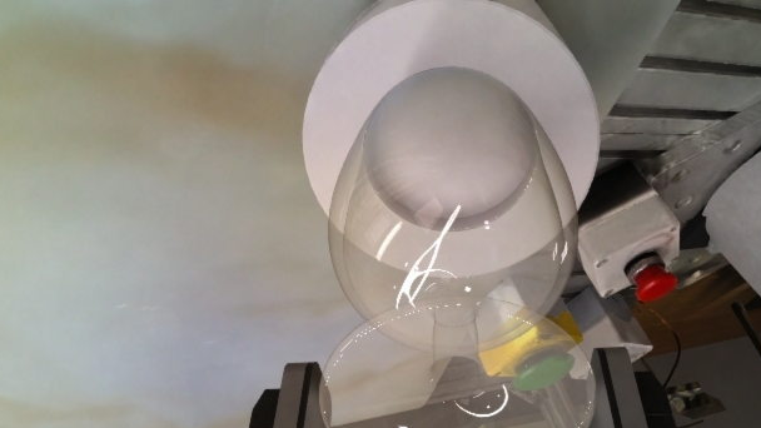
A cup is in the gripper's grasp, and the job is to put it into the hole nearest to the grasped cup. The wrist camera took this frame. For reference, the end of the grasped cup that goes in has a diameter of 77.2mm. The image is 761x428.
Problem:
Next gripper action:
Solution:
Tilt the cup's tail end 2° toward the viewer, pivoting on its leading end. Move the cup 13.2 mm away from the viewer. Then guide it straight in.
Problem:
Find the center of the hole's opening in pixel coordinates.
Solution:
[450, 155]
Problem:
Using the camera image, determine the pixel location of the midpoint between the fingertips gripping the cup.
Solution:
[455, 377]
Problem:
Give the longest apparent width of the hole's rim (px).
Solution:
175 px
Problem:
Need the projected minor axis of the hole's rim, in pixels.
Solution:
164 px
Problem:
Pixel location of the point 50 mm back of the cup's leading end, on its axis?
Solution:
[452, 217]
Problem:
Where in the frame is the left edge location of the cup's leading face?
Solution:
[362, 156]
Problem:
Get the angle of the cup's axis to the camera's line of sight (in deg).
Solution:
25°
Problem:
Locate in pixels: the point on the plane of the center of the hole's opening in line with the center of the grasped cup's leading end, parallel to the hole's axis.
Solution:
[450, 128]
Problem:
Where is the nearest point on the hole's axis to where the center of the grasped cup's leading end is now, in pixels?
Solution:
[450, 184]
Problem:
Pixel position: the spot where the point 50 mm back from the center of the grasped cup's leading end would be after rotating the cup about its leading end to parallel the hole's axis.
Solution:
[450, 211]
